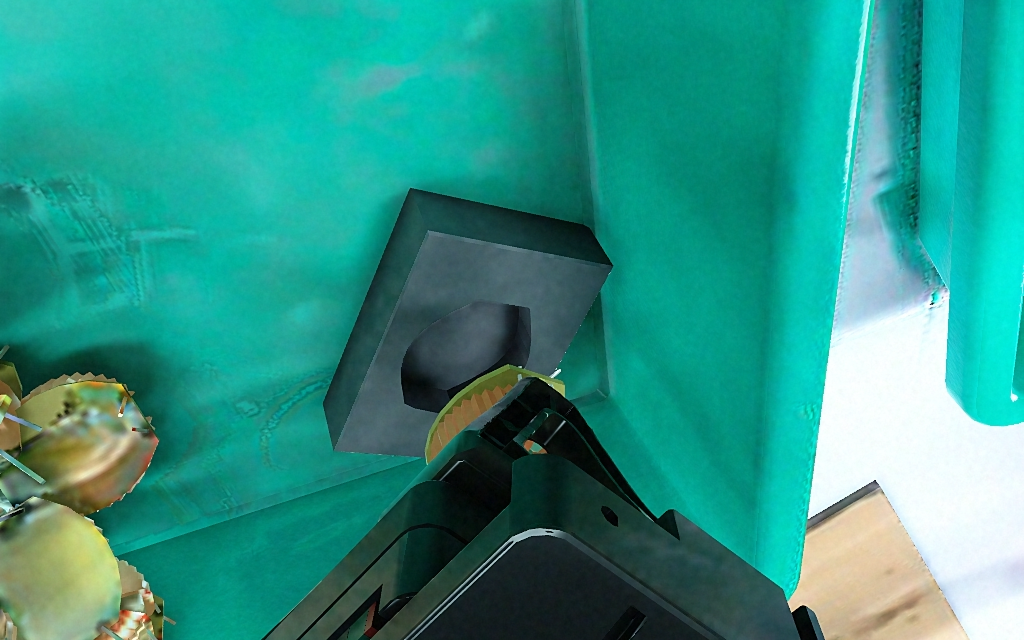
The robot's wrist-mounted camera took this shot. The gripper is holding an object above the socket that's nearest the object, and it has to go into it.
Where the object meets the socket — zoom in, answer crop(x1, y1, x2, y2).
crop(320, 260, 660, 600)
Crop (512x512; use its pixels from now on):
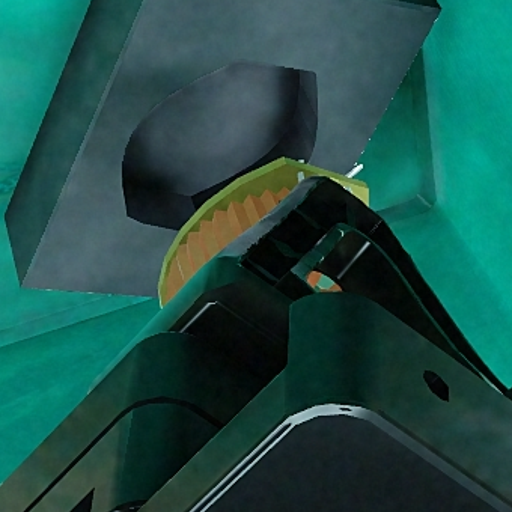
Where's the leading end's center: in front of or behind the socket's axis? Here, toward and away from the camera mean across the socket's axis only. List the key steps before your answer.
Leading end at (262, 245), socket at (221, 152)
Gap along the axis ≈ 23.0 mm
Pushed straight in, it lands at (220, 141)
Its miss has a component of 10.1 px toward the viewer
Scale that way ≈ 4.58 px/mm
Offset = 10.1 / 4.58 = 2.2 mm
Final answer: In front
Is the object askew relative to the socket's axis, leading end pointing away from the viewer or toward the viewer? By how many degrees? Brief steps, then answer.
Leading end at (262, 245)
10 mm back along its center line: (282, 296)
If it were straight, that would be at (282, 296)
The difference has a component of 0.2 px toward the viewer
At about 4.58 px/mm, that's 0.2 / 4.58 = 0.0 mm
Its tail end leans asin(0.0 / 10) = 0° that way
Final answer: 0°
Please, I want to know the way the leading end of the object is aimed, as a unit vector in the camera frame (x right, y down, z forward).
[-0.29, -0.62, 0.73]
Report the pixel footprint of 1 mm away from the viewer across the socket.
4.6
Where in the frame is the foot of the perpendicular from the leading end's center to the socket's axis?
(262, 256)
